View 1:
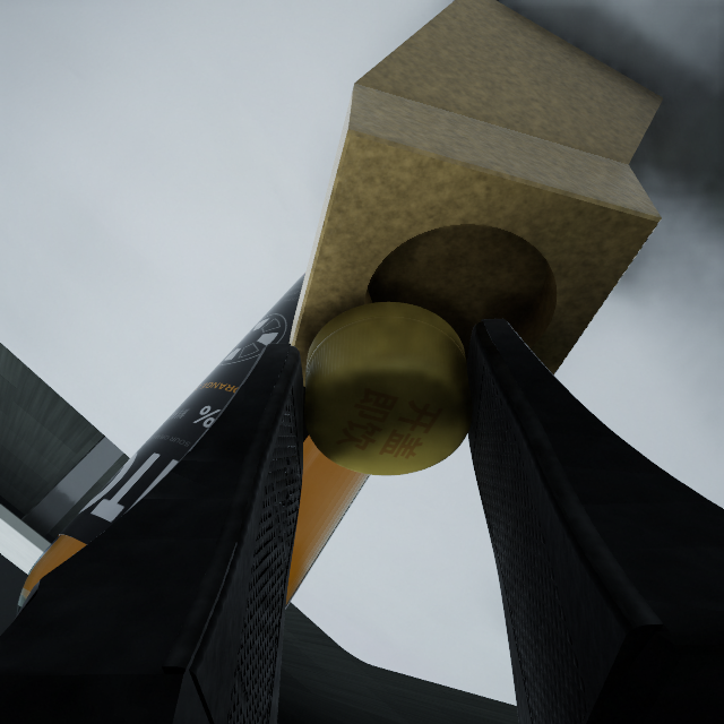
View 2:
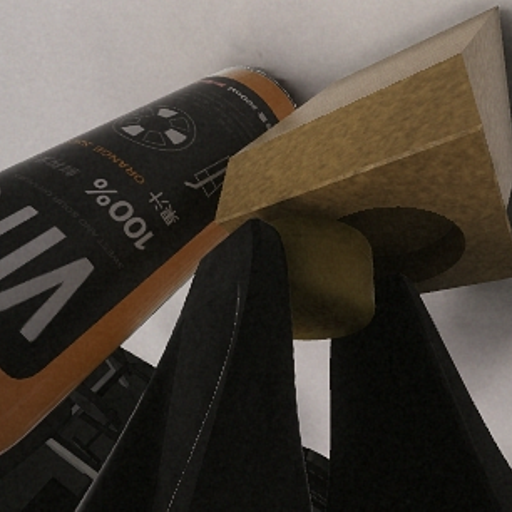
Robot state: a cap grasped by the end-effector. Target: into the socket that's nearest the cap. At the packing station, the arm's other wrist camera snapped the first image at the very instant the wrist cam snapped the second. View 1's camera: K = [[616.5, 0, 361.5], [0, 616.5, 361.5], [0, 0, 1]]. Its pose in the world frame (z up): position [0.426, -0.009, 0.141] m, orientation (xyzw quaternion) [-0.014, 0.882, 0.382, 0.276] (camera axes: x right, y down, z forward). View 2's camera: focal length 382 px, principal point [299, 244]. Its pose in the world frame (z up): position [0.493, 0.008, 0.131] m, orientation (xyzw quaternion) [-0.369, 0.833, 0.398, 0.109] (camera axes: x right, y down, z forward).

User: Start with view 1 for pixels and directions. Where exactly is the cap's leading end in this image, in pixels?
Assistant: [385, 365]
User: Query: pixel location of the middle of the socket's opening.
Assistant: [459, 308]
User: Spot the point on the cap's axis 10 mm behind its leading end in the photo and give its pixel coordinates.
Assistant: [387, 400]
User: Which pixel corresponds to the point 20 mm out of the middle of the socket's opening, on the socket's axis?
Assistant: [469, 385]
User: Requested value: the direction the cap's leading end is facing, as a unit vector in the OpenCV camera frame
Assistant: [0.00, -0.66, 0.75]
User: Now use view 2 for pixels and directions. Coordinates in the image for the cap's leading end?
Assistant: [305, 254]
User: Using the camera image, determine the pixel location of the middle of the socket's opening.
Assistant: [386, 253]
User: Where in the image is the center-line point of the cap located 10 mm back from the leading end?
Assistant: [304, 293]
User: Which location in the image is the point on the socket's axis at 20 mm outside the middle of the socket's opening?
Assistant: [391, 335]
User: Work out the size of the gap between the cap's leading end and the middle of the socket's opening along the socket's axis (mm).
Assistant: 1
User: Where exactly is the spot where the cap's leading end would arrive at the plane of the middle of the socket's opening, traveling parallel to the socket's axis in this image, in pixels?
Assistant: [305, 251]
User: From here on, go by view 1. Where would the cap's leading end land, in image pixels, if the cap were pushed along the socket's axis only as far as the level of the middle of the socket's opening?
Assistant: [385, 361]
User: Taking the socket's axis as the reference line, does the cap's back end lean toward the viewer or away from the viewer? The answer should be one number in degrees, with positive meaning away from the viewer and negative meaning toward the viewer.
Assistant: -1
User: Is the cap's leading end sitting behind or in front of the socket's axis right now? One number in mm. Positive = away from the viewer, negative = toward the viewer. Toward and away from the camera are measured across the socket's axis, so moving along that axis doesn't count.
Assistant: 12
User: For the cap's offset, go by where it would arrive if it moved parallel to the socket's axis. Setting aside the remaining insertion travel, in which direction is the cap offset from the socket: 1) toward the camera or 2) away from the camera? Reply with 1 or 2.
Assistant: 2
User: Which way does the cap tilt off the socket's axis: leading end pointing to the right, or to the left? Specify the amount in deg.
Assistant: 3 degrees left
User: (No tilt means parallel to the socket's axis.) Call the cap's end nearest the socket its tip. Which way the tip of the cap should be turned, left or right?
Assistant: It should be turned to the right.
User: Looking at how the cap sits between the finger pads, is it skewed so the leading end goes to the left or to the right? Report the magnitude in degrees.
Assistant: 0 degrees
